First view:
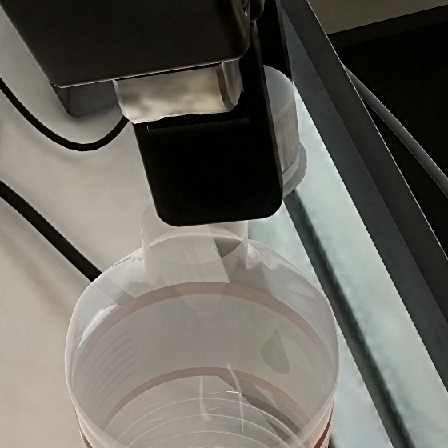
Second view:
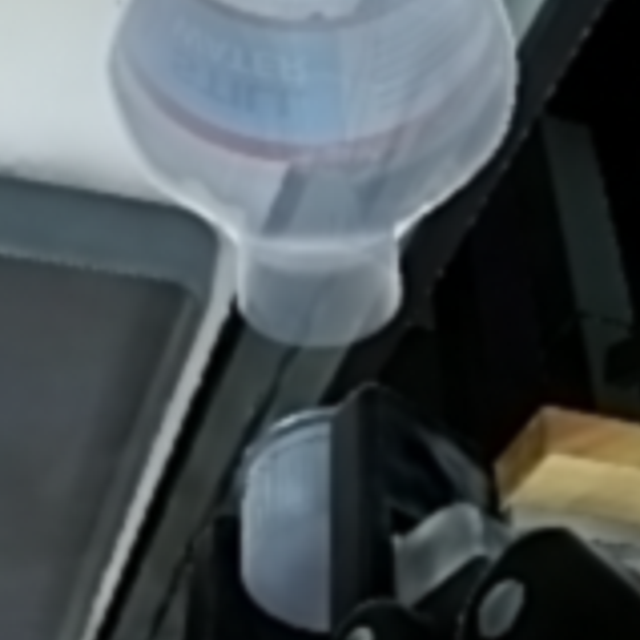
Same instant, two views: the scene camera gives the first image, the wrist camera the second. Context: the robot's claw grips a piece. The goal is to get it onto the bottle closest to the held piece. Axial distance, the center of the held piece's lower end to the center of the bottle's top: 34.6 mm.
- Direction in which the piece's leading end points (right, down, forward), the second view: [0.01, -0.71, 0.70]
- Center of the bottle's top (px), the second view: (317, 232)

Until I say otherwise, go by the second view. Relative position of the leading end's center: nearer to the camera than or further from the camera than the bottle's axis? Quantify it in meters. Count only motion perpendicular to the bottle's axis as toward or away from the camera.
0.0111 m further
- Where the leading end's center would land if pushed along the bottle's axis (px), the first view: (233, 288)

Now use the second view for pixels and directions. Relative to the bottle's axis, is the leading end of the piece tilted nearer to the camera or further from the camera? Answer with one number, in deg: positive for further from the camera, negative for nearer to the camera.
13

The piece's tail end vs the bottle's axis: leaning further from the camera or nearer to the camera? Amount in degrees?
13° nearer
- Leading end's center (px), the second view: (338, 480)
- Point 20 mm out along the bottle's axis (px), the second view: (320, 343)
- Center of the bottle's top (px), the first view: (195, 260)
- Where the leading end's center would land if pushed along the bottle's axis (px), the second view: (331, 282)
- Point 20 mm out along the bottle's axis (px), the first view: (192, 196)

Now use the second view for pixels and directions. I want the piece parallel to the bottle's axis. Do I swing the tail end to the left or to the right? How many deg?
1° left
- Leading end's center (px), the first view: (232, 173)

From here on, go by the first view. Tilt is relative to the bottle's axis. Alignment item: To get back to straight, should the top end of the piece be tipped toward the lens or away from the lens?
The top end should be tipped 12° toward the lens.

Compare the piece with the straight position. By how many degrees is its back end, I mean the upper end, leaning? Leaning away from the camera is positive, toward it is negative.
+12°

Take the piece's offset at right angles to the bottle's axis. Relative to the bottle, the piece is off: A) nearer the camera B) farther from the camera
A

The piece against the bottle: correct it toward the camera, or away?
away
